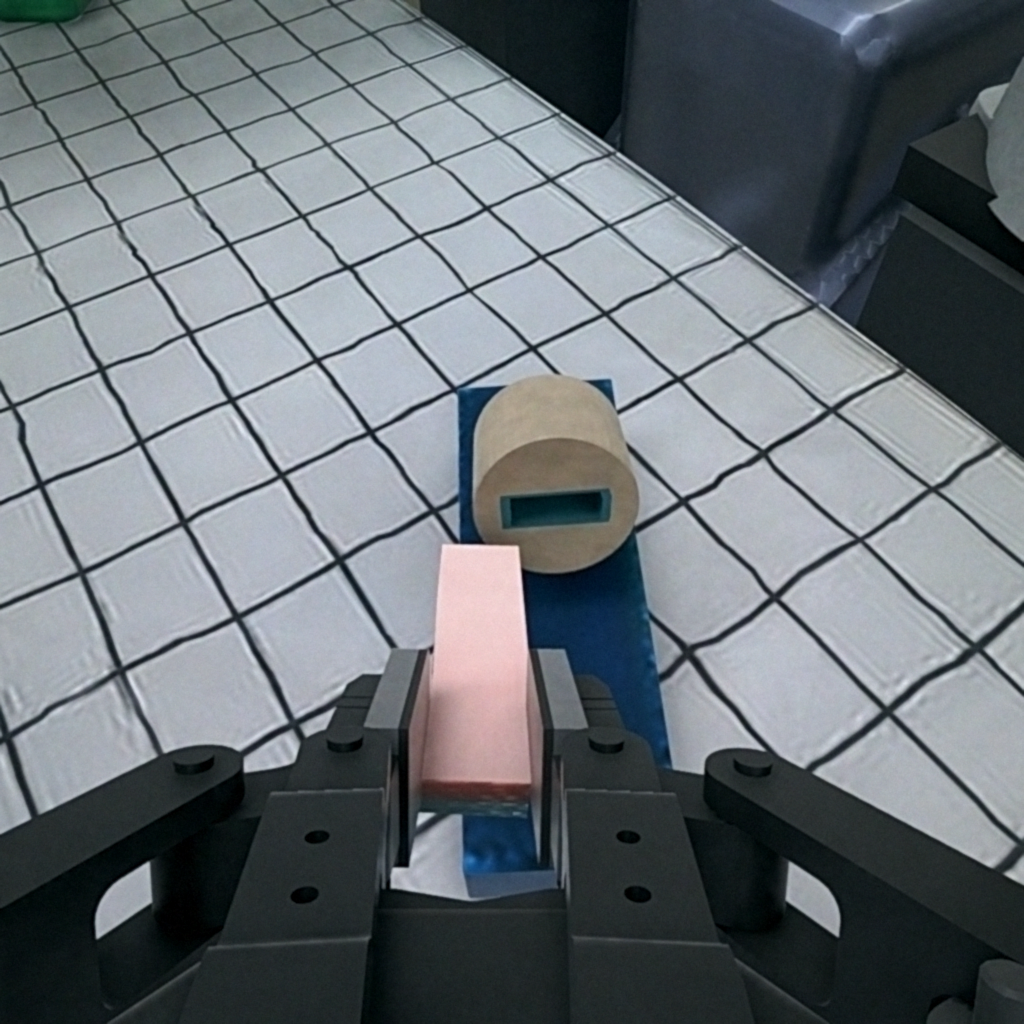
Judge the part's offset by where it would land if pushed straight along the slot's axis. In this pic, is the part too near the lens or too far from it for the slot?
Too far
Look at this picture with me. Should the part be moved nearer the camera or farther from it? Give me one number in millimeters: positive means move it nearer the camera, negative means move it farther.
+3 mm
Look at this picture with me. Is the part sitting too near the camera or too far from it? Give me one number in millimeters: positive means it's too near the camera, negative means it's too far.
-3 mm
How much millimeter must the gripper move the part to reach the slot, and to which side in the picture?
20 mm to the right
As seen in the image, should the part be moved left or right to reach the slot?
Right
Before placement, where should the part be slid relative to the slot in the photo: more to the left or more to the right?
It should be slid more to the right.
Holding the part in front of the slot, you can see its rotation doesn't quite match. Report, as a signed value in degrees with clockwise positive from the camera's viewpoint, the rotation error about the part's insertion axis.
+6 degrees
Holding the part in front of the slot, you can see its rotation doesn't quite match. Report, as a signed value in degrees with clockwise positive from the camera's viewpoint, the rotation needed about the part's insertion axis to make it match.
-6 degrees
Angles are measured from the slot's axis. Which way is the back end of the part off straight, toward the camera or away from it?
Toward the camera, by 3°.
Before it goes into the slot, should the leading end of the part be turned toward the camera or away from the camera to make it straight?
toward
